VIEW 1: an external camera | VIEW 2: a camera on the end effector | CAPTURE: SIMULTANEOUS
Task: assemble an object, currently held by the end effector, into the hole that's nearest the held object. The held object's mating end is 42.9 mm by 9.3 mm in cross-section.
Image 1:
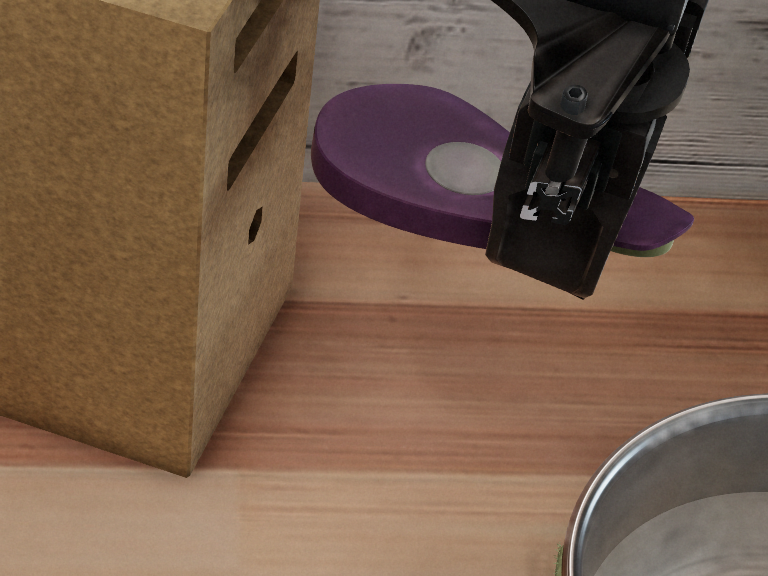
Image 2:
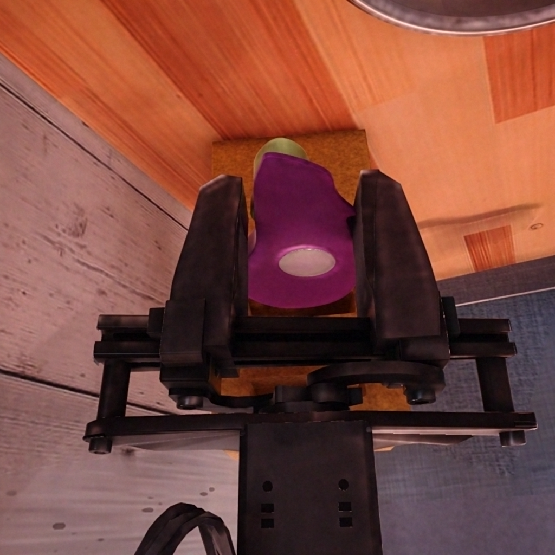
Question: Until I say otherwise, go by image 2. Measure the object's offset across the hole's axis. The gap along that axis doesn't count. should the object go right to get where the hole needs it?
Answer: yes

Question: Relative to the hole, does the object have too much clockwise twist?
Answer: Yes.

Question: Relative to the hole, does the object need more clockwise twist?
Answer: No.

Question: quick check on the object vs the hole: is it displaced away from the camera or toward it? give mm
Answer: toward the camera, 2 mm

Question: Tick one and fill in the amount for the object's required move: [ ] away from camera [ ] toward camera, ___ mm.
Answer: Away from camera, 2 mm
